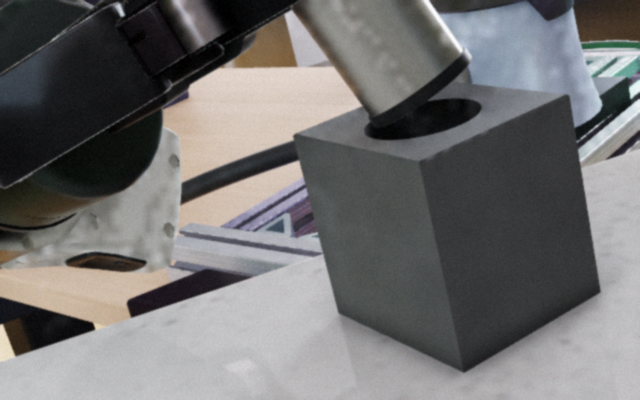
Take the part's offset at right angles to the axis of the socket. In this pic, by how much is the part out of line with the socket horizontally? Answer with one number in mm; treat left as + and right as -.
-1.8 mm
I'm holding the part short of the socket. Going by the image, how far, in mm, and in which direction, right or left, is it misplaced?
1.8 mm, right
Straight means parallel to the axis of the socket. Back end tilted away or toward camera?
away
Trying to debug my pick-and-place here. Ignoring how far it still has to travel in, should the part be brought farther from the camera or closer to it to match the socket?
Farther
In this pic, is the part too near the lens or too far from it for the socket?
Too near
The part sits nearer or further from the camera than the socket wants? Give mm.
Nearer, 1.6 mm.
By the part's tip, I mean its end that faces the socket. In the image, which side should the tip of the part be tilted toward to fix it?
Left
